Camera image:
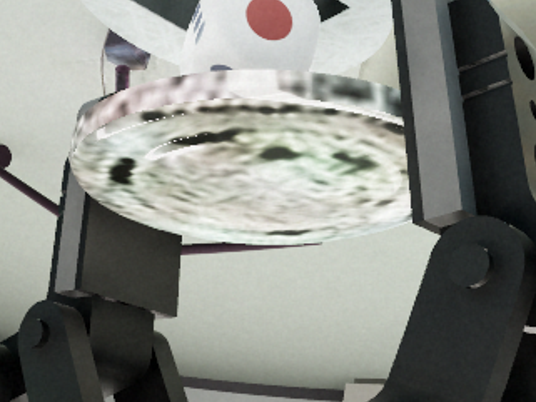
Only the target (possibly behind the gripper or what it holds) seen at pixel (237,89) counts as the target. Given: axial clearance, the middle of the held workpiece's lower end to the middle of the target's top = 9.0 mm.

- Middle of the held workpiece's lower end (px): (267, 164)
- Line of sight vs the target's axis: 63 degrees
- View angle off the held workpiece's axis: 67 degrees
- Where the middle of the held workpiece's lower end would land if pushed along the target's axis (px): (277, 112)
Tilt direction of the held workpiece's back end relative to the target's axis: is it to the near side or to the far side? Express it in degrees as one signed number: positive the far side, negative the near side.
-1
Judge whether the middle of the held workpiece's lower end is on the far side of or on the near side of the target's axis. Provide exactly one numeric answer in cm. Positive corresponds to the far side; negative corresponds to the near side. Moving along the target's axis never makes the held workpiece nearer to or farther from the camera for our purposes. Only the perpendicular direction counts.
+0.52
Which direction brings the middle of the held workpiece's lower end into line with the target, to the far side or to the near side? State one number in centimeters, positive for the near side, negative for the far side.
+0.52
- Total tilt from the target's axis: 9 degrees
